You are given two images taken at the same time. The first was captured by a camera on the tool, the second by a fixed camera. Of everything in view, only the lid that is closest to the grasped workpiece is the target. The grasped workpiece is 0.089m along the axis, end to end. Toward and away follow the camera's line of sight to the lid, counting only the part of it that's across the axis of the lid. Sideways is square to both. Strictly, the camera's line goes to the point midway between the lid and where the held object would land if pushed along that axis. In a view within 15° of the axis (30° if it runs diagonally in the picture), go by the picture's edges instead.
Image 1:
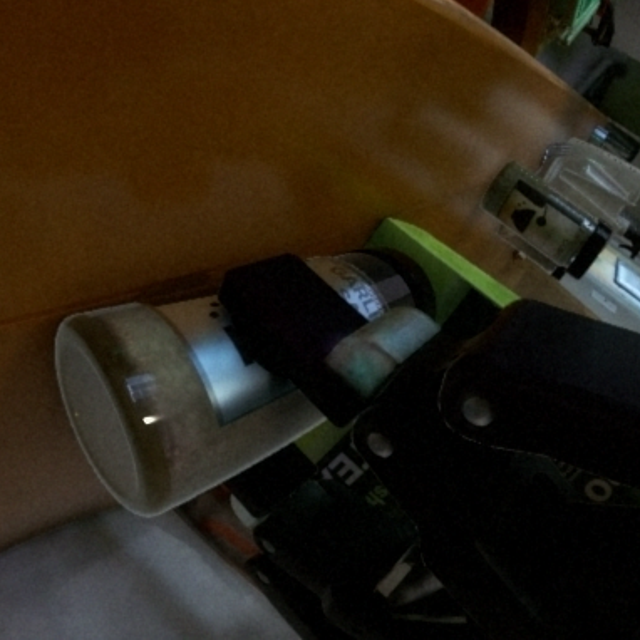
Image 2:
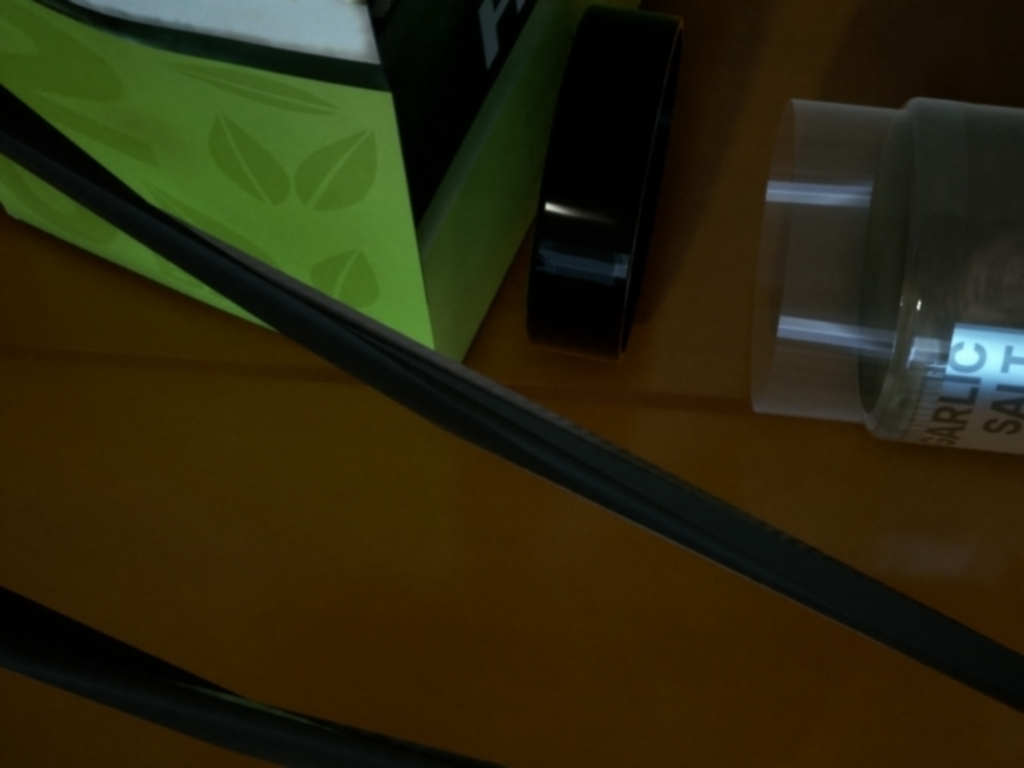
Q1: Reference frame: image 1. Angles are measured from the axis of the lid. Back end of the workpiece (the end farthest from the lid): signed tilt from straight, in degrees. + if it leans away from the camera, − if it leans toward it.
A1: 6°

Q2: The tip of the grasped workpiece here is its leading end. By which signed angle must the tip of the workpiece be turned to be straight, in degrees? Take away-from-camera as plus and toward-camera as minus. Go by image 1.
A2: +6°

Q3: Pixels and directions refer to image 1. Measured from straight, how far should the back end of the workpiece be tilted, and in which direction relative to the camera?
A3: 6°, toward the camera

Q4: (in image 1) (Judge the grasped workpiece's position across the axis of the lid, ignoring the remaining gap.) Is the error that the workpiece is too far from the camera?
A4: No

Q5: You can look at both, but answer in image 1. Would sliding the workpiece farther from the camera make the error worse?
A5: No
